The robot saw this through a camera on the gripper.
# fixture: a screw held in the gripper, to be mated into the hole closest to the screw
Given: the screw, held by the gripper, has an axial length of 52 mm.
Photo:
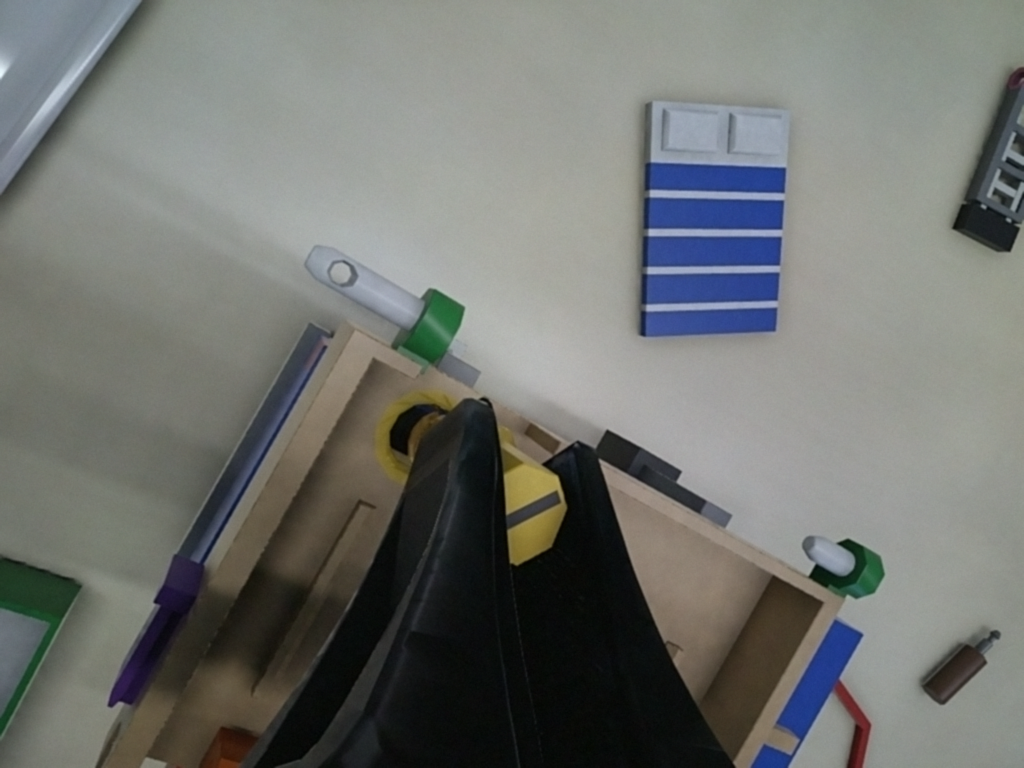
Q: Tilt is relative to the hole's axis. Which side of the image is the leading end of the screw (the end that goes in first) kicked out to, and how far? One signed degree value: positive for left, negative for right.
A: 5°

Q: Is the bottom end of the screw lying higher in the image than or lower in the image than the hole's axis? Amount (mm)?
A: 1.2 mm higher

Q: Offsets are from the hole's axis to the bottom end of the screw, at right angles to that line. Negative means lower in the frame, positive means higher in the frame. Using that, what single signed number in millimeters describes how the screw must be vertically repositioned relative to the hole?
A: -1.2 mm

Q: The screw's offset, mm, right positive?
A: 1.6 mm

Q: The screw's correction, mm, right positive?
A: -1.6 mm

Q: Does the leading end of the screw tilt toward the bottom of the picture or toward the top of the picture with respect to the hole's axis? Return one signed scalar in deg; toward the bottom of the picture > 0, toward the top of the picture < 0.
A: -1
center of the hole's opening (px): (425, 439)
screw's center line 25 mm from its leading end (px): (472, 473)
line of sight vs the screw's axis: 23 deg
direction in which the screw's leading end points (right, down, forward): [-0.39, -0.18, 0.90]
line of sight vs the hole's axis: 18 deg
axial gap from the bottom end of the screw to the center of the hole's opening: 9.9 mm
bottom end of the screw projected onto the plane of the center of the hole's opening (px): (431, 435)
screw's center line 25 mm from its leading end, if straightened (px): (462, 472)
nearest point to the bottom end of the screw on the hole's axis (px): (433, 449)
